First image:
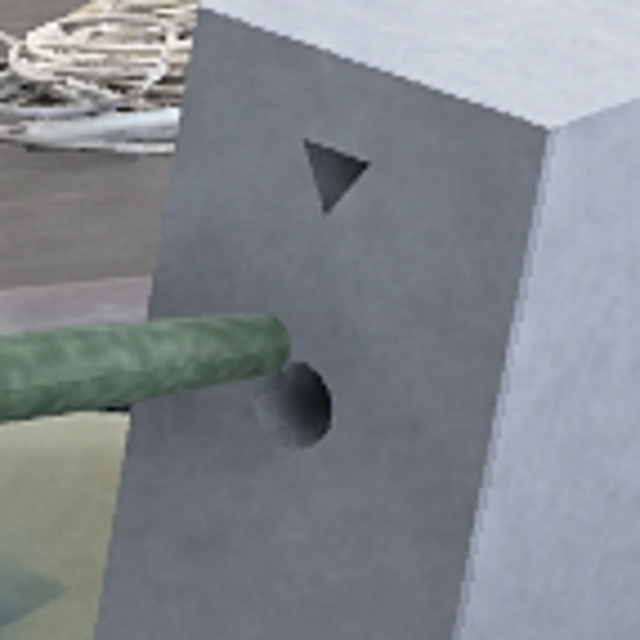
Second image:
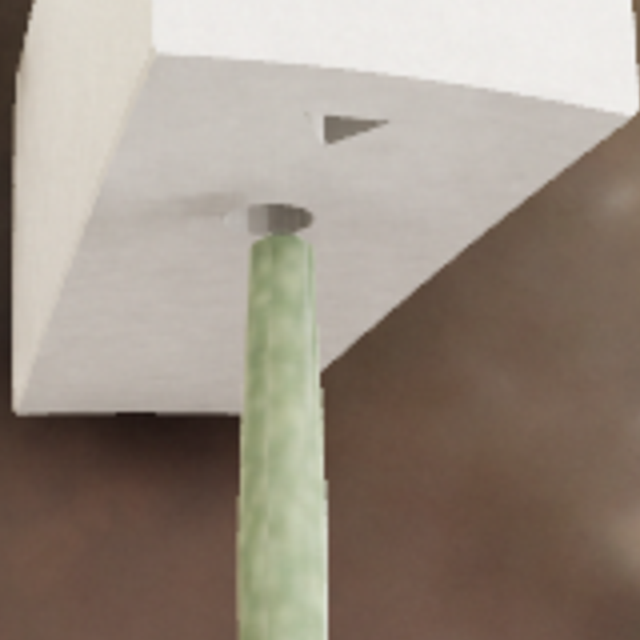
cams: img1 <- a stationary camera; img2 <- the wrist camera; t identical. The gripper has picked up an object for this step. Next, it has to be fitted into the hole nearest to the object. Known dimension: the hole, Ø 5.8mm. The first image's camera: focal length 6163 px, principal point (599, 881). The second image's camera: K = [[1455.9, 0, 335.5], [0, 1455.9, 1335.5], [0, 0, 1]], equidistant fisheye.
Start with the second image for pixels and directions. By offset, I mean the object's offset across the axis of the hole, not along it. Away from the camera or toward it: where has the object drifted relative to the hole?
Toward it
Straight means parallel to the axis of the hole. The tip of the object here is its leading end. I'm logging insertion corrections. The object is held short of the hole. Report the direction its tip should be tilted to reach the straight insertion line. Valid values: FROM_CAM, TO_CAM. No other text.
TO_CAM
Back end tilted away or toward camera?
toward
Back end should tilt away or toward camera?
away
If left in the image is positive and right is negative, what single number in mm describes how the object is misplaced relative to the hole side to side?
-0.8 mm
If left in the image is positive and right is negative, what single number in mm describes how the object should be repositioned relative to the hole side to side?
+0.8 mm
